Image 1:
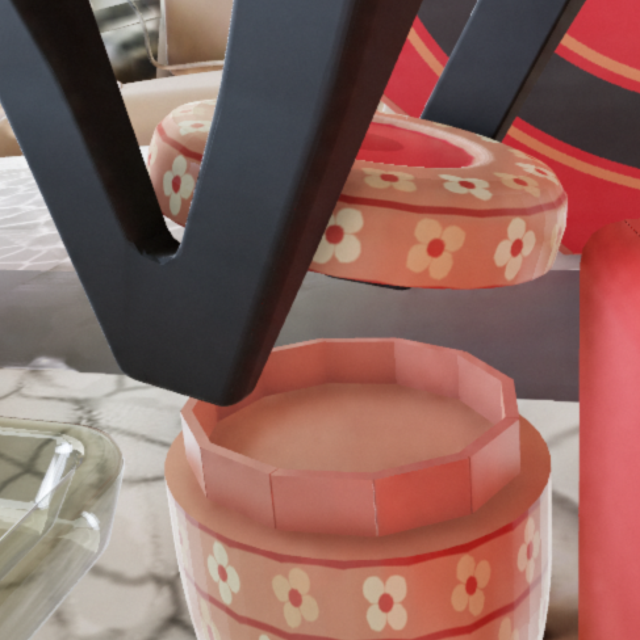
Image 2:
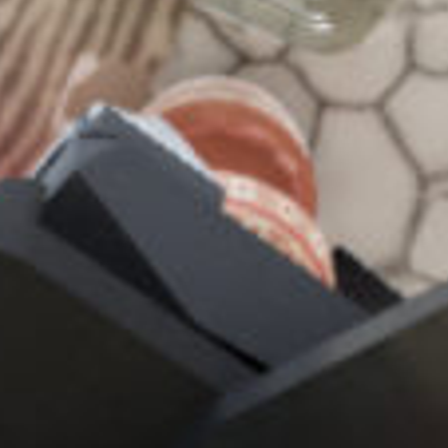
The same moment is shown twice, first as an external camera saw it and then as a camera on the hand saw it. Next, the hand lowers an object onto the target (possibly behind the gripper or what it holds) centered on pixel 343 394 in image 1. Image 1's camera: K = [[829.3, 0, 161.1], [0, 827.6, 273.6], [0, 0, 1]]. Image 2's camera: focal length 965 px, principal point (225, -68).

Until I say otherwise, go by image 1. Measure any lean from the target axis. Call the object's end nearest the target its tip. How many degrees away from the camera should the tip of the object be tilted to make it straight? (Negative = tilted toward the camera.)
-3°

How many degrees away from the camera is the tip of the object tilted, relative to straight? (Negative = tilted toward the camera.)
3°

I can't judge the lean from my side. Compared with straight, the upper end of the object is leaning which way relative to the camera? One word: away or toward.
toward

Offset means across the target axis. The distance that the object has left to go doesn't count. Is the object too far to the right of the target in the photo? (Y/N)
Y

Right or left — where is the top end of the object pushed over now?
It is pushed over to the right.

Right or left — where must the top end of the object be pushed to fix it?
It must be pushed to the left.

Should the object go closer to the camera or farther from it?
Closer

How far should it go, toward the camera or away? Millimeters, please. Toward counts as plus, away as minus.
+0.7 mm

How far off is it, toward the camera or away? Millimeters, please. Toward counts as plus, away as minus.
-0.7 mm
